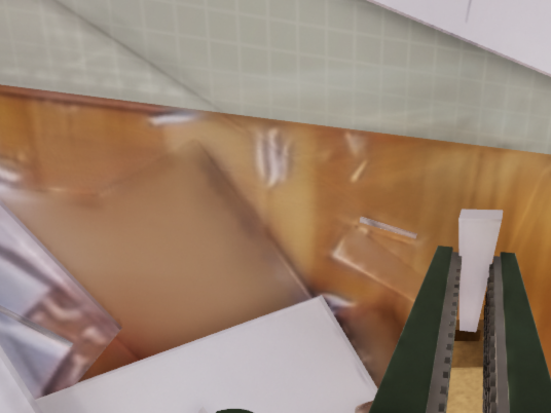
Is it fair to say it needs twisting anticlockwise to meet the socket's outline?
Yes

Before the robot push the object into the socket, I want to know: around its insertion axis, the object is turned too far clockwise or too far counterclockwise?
Too far clockwise

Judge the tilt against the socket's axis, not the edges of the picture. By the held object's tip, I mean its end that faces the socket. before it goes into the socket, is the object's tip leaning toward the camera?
no

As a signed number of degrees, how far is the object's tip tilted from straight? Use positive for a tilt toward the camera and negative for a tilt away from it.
-10.6°

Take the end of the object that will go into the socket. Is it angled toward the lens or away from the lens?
Away from the lens
